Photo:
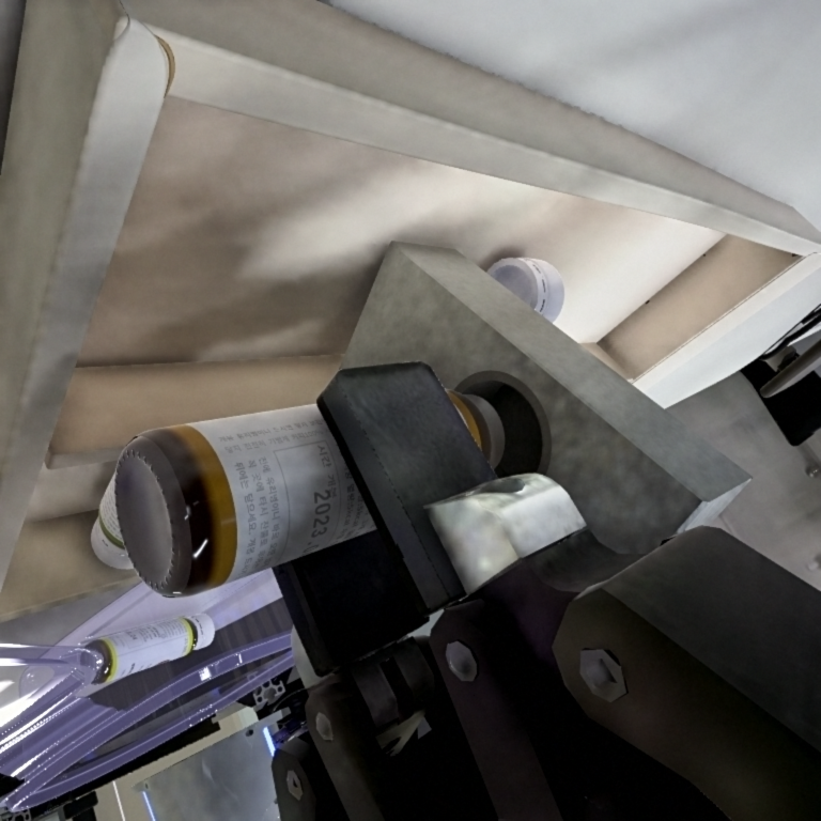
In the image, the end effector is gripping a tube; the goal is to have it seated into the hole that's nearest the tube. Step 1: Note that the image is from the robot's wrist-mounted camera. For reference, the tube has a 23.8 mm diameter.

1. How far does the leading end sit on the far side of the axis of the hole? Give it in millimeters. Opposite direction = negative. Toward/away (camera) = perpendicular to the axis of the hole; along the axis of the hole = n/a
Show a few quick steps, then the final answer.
Leading end at (470,435), hole at (492,438)
Gap along the axis ≈ 1.1 mm
Pushed straight in, it lands at (474,434)
Its miss has a component of 16.8 px away from the camera
Scale that way ≈ 3.62 px/mm
Offset = 16.8 / 3.62 = 4.6 mm
Answer: 4.6
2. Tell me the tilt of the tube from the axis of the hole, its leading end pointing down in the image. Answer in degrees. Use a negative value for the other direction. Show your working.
Leading end at (470,435)
50 mm back along its center line: (274,485)
If it were straight, that would be at (272,475)
The difference has a component of 10.6 px down in the image
At about 6.28 px/mm, that's 10.6 / 6.28 = 1.7 mm
Its rear end leans asin(1.7 / 50) = 2° that way, so its leading end points up in the image
Answer: -2
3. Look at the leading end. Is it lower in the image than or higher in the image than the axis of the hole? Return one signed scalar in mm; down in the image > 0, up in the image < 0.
-1.6
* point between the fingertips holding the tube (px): (332,428)
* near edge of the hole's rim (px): (540,428)
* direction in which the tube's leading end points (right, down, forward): [0.70, -0.13, 0.70]
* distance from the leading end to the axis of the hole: 4.9 mm
